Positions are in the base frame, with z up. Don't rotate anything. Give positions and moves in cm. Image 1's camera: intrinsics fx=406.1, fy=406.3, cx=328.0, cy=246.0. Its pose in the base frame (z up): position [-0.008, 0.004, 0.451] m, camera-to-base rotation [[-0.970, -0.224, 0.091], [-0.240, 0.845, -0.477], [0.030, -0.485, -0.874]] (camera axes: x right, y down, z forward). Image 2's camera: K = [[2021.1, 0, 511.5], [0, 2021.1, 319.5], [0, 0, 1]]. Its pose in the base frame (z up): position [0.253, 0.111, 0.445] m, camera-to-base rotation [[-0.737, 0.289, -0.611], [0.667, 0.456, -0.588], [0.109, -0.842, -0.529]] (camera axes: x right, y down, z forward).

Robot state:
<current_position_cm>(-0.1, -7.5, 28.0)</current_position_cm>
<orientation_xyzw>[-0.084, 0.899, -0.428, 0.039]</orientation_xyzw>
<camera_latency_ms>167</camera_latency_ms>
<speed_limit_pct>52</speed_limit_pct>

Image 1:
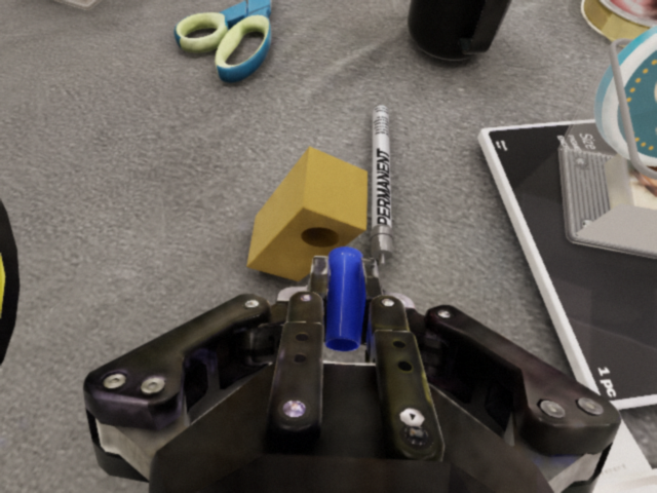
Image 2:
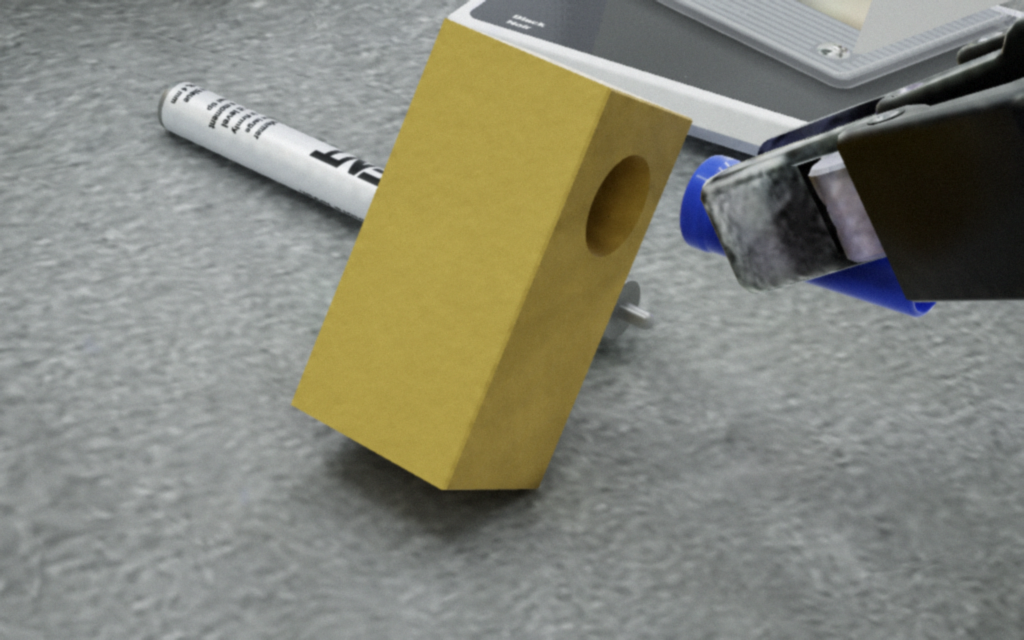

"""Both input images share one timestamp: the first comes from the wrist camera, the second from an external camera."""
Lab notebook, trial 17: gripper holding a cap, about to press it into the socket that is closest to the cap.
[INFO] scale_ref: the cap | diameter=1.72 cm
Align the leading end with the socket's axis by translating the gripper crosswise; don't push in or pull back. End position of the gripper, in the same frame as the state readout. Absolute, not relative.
(1.2, -7.3, 28.0)
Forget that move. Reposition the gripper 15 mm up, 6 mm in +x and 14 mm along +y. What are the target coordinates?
(0.5, -6.1, 29.5)
